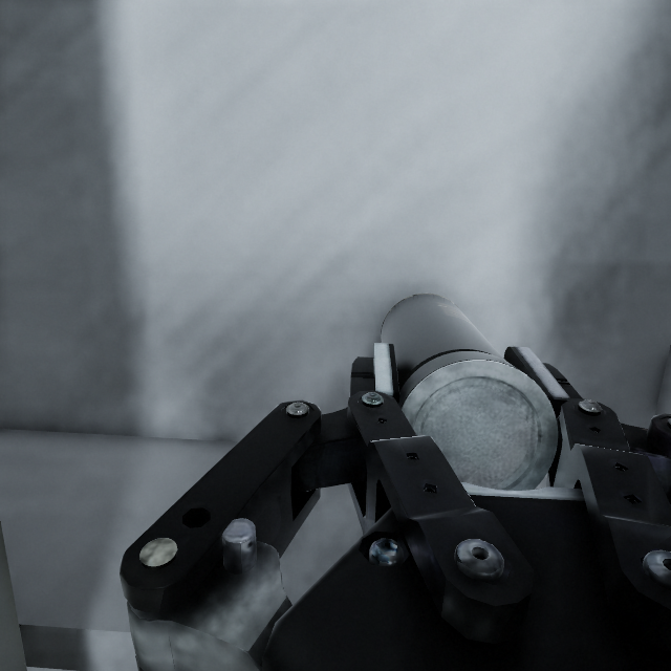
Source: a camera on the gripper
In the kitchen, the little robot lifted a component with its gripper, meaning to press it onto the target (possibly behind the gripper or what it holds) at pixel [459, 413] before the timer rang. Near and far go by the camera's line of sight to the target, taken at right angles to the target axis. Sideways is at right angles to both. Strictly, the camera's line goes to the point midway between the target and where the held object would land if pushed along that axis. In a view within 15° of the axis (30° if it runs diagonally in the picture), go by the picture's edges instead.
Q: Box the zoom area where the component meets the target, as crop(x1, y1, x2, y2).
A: crop(350, 320, 590, 560)
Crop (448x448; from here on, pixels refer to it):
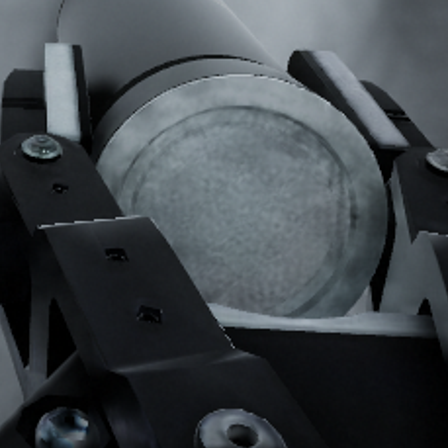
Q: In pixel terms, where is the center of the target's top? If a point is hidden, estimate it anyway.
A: [204, 174]
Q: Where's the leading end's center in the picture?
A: [214, 192]
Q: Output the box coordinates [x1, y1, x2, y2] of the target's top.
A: [78, 54, 333, 285]
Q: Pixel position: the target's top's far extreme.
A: [251, 277]
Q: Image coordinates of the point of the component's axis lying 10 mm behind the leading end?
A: [229, 214]
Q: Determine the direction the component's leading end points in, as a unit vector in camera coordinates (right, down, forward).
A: [0.06, -0.14, 0.99]
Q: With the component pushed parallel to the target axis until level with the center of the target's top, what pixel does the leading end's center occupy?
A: [201, 162]
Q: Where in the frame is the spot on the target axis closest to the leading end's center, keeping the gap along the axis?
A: [218, 204]
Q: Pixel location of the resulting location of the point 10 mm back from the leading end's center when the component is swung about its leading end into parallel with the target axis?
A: [229, 223]
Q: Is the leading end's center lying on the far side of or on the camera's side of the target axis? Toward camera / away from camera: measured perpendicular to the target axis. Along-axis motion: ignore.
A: camera's side
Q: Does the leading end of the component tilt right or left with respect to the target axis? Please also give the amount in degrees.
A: 3° left
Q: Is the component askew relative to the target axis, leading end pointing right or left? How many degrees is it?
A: 3° left
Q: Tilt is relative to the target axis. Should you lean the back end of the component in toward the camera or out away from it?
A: away
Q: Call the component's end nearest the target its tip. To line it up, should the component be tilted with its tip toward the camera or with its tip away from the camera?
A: Tilt it 7° with its tip toward the camera.
